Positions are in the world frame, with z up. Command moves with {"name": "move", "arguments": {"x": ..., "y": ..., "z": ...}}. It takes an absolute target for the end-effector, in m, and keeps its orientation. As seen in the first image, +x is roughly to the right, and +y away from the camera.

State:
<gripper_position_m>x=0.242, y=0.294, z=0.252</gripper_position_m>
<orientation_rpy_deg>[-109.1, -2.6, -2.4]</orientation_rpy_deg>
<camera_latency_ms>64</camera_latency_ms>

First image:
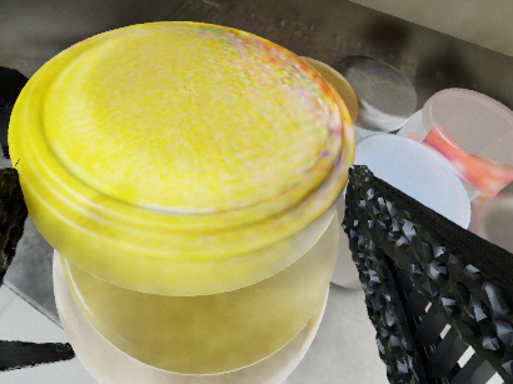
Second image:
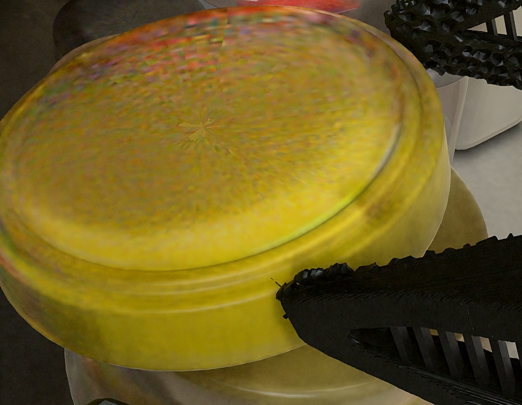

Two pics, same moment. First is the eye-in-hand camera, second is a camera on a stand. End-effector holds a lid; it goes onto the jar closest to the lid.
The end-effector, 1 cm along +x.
{"name": "move", "arguments": {"x": 0.252, "y": 0.294, "z": 0.252}}
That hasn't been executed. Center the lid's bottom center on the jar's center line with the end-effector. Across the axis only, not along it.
{"name": "move", "arguments": {"x": 0.247, "y": 0.277, "z": 0.252}}
